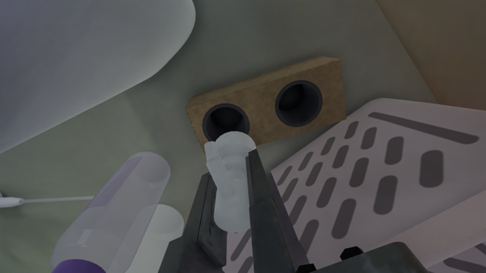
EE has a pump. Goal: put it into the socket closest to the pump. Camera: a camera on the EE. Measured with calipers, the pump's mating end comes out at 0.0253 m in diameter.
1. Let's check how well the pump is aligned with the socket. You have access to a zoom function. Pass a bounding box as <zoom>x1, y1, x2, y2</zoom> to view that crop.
<zoom>160, 90, 340, 270</zoom>
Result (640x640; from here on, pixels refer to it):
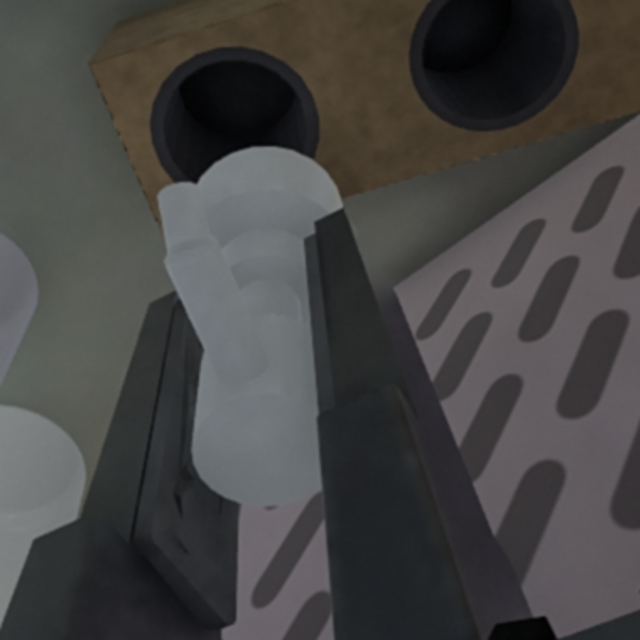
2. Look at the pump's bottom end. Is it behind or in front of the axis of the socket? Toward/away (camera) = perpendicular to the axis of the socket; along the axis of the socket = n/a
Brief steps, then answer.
Leading end at (266, 215), socket at (235, 130)
Gap along the axis ≈ 23.2 mm
Pushed straight in, it lands at (263, 159)
Its miss has a component of 29.6 px away from the viewer
Scale that way ≈ 4.91 px/mm
Offset = 29.6 / 4.91 = 6.0 mm
So: behind
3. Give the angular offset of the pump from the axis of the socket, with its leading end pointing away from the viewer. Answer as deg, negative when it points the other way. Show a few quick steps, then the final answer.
Leading end at (266, 215)
50 mm back along its center line: (263, 436)
If it were straight, that would be at (276, 439)
The difference has a component of 3.9 px toward the viewer
At about 7.56 px/mm, that's 3.9 / 7.56 = 0.5 mm
Its tail end leans asin(0.5 / 50) = 1° that way, so its leading end points away from the viewer
So: 1
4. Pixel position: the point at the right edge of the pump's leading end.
(343, 215)
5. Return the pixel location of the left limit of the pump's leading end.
(188, 215)
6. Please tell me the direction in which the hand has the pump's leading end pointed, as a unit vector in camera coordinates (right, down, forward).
[-0.03, -0.39, 0.92]
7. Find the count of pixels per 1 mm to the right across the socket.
5.4
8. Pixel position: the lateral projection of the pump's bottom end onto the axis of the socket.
(233, 182)
